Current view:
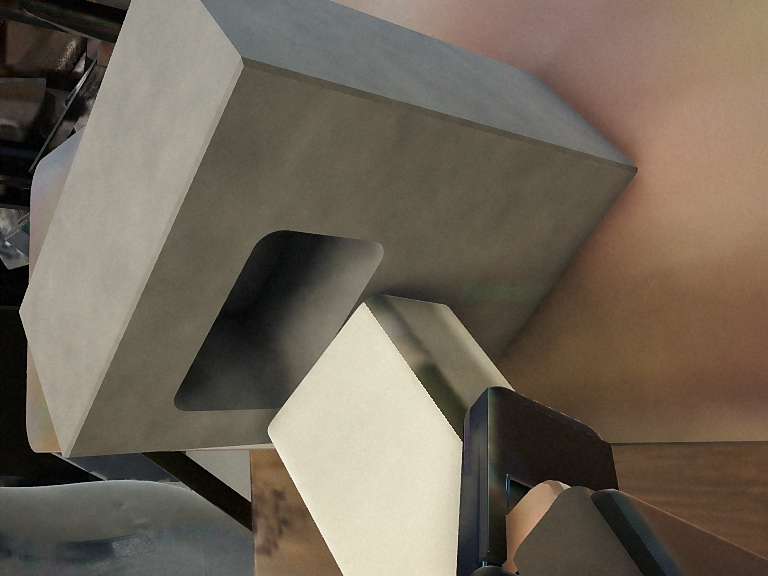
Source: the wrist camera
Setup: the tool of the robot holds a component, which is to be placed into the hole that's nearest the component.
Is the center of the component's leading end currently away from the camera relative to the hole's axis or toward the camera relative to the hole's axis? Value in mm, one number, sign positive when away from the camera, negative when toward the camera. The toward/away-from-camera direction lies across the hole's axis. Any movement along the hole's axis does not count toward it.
+22
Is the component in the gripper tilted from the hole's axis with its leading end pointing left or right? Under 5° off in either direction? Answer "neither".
neither
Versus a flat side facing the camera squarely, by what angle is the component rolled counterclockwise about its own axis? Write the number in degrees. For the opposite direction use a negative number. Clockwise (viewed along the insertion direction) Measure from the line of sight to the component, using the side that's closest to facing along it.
+35
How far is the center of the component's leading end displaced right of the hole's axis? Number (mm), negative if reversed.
+8
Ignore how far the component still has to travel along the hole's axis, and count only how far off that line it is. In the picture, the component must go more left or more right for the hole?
More left
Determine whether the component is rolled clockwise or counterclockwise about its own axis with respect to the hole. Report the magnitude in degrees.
clockwise, 6°
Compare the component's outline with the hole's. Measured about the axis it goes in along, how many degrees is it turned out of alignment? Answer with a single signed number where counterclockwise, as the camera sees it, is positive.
-6 degrees
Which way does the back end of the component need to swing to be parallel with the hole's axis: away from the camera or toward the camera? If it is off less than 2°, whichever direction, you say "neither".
neither
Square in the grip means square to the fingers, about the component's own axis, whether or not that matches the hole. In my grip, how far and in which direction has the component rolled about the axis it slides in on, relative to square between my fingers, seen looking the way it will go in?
9° clockwise
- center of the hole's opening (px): [278, 328]
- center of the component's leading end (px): [356, 369]
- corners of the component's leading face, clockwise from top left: [366, 288], [453, 302], [349, 435], [258, 436]
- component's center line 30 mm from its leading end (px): [438, 497]
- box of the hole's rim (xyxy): [166, 226, 392, 412]
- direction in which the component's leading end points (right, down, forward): [-0.48, -0.66, 0.57]
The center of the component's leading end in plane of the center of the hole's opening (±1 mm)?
yes
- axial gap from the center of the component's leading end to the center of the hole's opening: 0 mm
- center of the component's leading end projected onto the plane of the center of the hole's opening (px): [355, 367]
